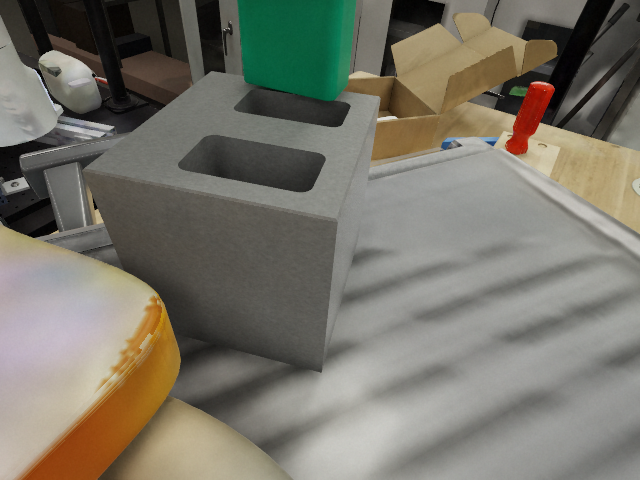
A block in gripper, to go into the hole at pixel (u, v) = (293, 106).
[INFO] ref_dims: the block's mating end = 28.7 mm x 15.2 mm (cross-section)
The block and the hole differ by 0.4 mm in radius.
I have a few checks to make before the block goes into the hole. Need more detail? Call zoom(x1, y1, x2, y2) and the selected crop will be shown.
zoom(180, 0, 390, 210)
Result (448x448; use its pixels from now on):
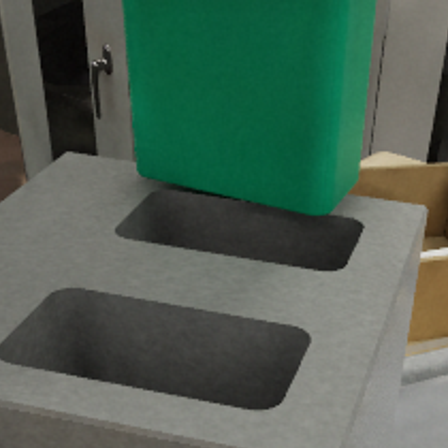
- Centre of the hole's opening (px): (241, 227)
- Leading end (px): (248, 176)
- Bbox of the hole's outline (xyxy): [107, 187, 367, 274]
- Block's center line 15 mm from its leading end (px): (249, 58)
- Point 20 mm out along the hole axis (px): (242, 53)
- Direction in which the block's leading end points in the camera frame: [-0.05, 0.71, 0.71]
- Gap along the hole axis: 0.001 m
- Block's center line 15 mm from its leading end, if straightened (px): (249, 57)
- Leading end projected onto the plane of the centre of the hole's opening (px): (248, 182)
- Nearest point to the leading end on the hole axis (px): (241, 221)
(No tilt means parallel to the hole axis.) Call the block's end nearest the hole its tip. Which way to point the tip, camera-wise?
Toward the camera.
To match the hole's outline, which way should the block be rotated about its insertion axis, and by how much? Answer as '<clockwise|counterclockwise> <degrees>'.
counterclockwise 7
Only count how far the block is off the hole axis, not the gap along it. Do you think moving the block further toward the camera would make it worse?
No
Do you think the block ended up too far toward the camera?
No
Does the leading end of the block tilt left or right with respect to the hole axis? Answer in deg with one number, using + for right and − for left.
0
